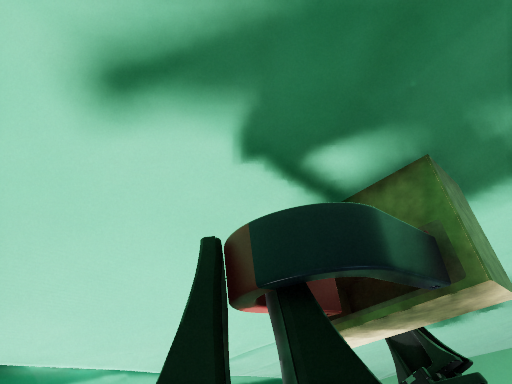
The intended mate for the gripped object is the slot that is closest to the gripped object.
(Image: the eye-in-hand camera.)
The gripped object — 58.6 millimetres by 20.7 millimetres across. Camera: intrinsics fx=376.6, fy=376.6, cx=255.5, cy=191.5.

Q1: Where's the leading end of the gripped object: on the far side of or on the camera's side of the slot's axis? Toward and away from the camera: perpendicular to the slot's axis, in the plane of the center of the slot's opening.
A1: Camera's side
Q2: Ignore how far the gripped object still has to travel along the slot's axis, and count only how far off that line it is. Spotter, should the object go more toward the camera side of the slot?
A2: No
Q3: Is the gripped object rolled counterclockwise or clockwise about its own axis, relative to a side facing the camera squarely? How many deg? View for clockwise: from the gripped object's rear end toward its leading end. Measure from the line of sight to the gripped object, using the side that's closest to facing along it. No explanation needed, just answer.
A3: Counterclockwise, 26°
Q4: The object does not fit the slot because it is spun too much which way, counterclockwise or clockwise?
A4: clockwise
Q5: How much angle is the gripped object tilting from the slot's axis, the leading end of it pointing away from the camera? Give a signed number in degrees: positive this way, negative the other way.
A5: 3
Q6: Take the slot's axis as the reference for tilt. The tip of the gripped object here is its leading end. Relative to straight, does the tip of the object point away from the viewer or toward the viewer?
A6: away
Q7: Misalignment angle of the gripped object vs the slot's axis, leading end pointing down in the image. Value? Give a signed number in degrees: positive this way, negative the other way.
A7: -4
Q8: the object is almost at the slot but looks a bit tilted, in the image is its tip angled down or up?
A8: its tip is angled up.
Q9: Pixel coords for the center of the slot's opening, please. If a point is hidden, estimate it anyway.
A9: [373, 278]
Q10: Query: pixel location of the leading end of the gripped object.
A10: [377, 279]
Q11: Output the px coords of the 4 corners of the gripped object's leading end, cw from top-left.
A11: [317, 274], [435, 235], [453, 285], [326, 317]
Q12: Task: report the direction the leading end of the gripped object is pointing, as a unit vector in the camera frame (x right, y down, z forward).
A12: [0.68, 0.26, 0.69]
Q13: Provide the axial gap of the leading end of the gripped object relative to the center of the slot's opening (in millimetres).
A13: 3.5 mm
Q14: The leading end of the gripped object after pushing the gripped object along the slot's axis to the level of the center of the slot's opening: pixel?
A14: [380, 280]
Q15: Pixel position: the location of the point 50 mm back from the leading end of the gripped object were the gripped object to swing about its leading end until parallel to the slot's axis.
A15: [309, 254]
